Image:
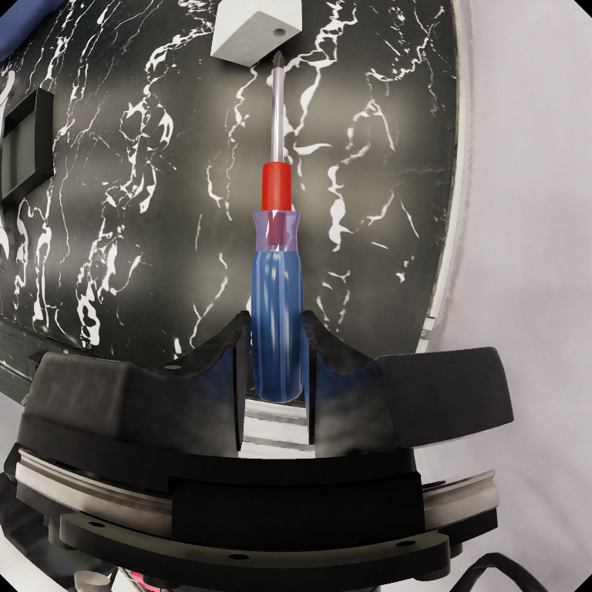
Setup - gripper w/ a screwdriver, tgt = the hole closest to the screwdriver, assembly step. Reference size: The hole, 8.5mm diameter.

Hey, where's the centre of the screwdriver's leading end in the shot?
[279, 50]

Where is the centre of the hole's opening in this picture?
[279, 32]

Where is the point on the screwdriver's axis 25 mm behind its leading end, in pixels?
[278, 82]

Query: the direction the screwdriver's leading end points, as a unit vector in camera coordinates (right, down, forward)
[0.00, -0.99, -0.16]

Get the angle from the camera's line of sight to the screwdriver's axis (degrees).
49.2

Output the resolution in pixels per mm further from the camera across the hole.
0.9

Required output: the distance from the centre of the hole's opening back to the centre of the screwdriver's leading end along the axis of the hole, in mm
19

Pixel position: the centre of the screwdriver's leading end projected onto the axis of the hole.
[278, 53]

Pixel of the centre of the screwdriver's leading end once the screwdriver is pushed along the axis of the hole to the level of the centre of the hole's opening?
[279, 30]

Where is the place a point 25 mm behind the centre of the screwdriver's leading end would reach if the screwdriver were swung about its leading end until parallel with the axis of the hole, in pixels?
[278, 83]

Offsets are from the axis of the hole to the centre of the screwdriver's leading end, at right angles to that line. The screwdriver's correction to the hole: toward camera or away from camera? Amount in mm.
Away from camera, 3 mm.

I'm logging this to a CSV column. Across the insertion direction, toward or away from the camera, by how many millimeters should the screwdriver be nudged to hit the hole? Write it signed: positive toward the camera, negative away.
-3

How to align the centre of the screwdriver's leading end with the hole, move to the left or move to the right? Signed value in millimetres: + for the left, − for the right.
0

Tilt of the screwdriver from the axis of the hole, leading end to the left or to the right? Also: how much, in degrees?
0.4° right

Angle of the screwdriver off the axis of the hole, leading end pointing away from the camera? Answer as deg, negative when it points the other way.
2.7

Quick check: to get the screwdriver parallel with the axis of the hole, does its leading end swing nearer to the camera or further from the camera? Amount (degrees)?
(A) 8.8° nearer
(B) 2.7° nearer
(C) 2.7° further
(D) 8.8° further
B
